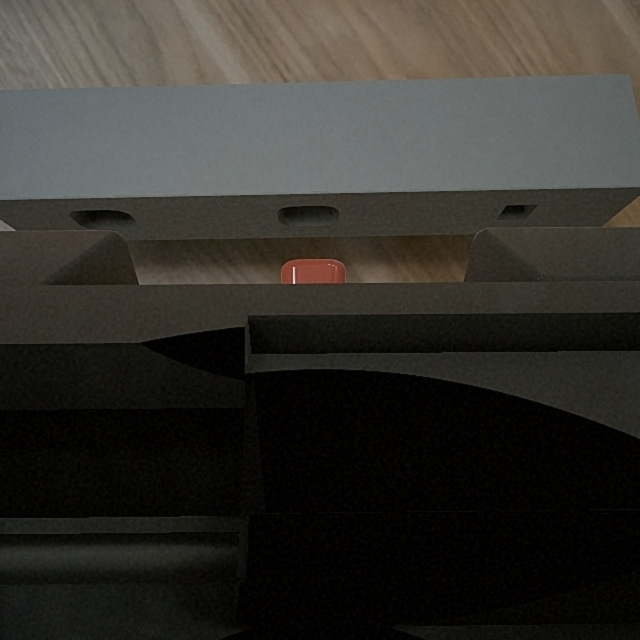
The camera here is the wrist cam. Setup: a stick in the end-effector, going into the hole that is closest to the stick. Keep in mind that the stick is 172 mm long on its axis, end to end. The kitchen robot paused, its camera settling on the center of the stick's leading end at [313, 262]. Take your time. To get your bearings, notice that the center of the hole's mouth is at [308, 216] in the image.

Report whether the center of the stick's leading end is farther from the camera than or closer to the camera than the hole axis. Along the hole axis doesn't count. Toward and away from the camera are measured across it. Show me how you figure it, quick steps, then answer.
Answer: Leading end at [313, 262], hole at [308, 216]
Gap along the axis ≈ 21.8 mm
Pushed straight in, it lands at [313, 200]
Its miss has a component of 16.1 px closer to the camera
Scale that way ≈ 1.44 px/mm
Offset = 16.1 / 1.44 = 11.2 mm
Final answer: closer
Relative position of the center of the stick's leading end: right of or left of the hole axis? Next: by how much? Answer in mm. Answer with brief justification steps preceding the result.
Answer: Leading end at [313, 262], hole at [308, 216]
Gap along the axis ≈ 21.8 mm
Pushed straight in, it lands at [313, 200]
Its miss has a component of 4.9 px right
Scale that way ≈ 2.94 px/mm
Offset = 4.9 / 2.94 = 1.7 mm
Final answer: 1.7 mm right
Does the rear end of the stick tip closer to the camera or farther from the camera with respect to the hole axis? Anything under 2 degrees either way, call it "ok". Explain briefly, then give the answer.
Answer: Leading end at [313, 262]
10 mm back along its center line: [313, 292]
If it were straight, that would be at [313, 292]
The difference has a component of 0.0 px closer to the camera
At about 1.02 px/mm, that's 0.0 / 1.02 = 0.0 mm
Its rear end leans asin(0.0 / 10) = 0° that way
Final answer: ok
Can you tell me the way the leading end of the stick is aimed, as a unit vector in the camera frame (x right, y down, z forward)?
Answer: [-0.01, -0.96, 0.26]
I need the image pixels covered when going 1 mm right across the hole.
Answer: 2.8
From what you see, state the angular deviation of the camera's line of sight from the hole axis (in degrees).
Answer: 63
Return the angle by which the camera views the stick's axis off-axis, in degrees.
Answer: 68
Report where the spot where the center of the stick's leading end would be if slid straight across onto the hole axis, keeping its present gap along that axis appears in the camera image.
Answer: [308, 274]
